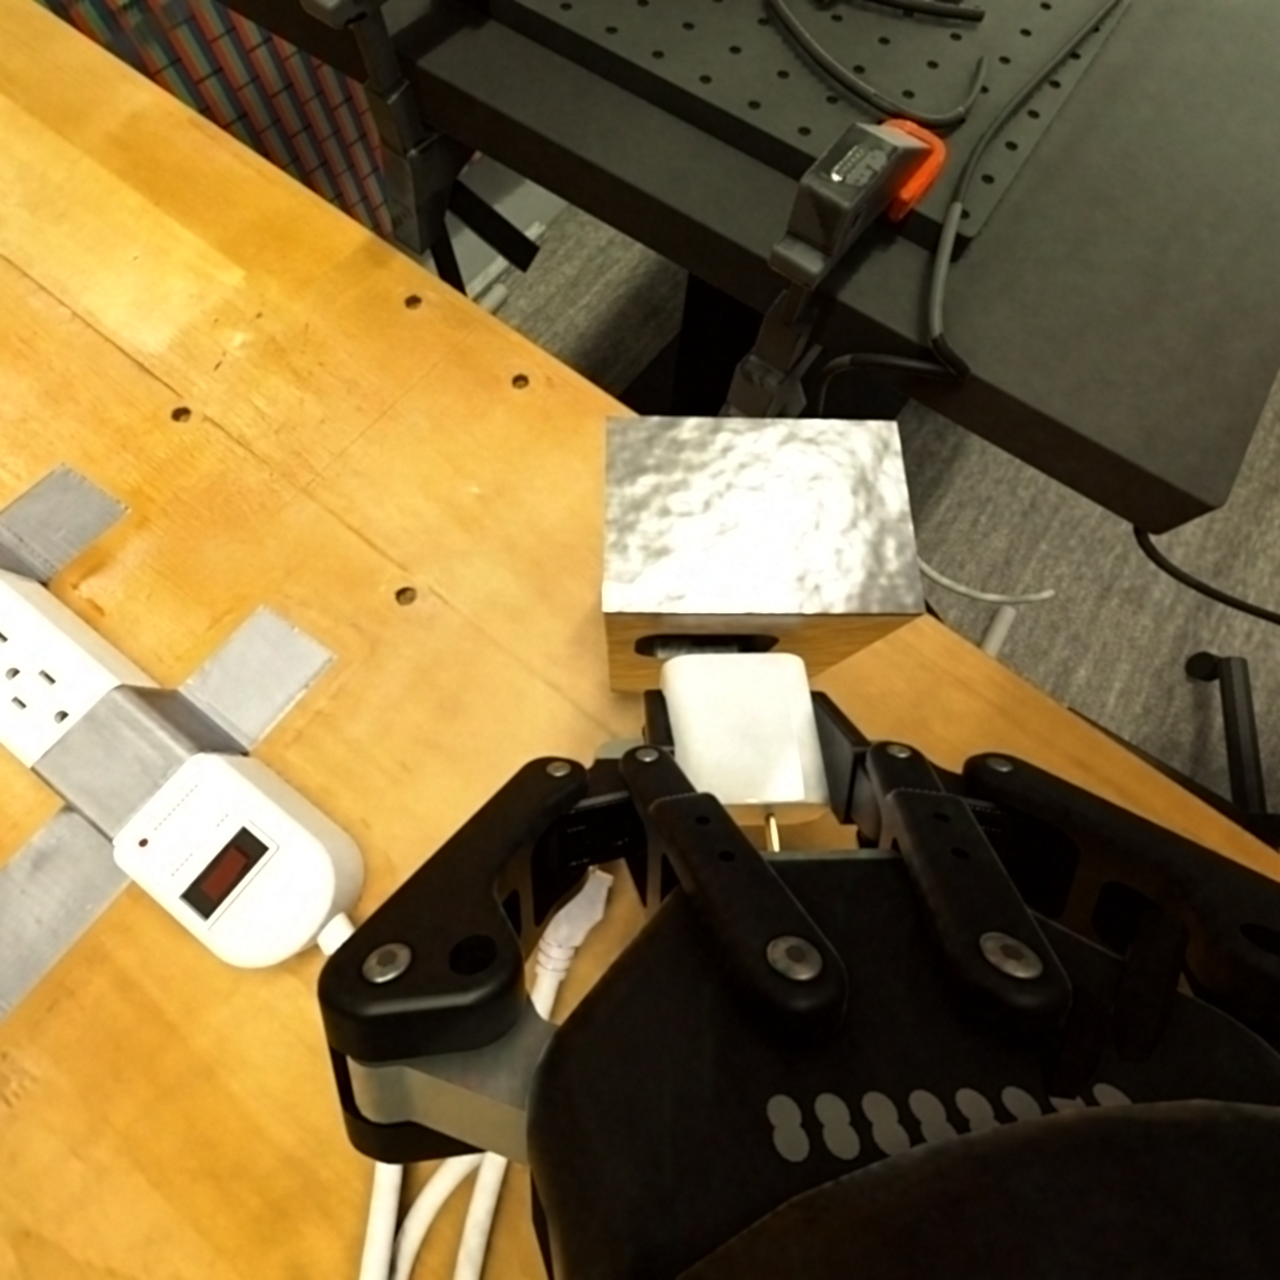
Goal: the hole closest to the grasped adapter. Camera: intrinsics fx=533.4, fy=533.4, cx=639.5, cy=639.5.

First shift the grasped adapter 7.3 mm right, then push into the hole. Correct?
No. That move goes the wrong way. Swing the grasped adapter's rear end 2.9 degrees left and 13.9 degrees away from the camera, pivoting on its leading end. Move the grasped adapter 7.3 mm left. Then push it straight in.
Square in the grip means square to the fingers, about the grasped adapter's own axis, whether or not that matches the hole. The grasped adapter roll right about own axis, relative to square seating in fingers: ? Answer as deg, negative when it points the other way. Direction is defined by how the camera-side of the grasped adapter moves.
-1.4
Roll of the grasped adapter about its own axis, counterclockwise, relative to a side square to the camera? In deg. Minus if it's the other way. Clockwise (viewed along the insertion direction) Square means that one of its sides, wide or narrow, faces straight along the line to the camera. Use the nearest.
-11.2
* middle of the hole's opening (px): [704, 646]
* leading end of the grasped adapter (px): [729, 674]
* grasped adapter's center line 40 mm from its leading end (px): [744, 808]
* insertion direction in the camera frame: [0.00, -0.96, 0.27]
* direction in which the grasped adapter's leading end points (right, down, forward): [-0.02, -0.87, 0.49]
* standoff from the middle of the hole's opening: 9.1 mm
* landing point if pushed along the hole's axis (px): [727, 645]
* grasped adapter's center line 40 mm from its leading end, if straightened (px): [736, 811]
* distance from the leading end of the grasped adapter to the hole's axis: 7.3 mm
